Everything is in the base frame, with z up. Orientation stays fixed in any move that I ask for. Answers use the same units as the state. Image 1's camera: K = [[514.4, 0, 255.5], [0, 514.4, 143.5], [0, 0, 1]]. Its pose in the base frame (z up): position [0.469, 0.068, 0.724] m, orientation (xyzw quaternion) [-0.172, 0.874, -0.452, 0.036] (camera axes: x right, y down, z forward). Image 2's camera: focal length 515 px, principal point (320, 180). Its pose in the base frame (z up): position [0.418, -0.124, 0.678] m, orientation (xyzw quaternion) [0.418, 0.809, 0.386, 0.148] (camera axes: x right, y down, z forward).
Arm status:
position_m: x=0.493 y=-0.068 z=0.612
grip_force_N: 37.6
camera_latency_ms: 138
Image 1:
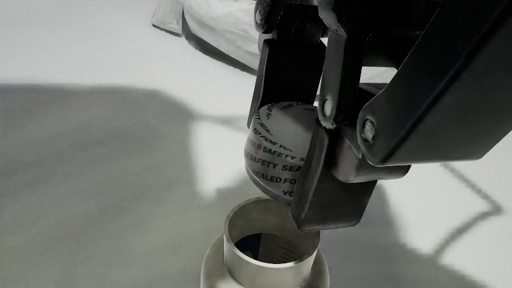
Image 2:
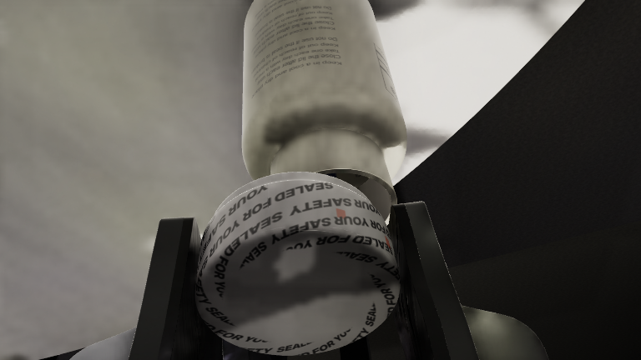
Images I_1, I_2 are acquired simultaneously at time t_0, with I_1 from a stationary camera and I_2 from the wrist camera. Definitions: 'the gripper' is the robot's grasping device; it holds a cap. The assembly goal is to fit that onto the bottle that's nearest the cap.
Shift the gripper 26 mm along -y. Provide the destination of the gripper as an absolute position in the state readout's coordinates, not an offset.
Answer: x=0.493 y=-0.094 z=0.612

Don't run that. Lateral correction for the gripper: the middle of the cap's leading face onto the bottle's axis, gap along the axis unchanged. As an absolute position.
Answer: x=0.496 y=-0.053 z=0.612
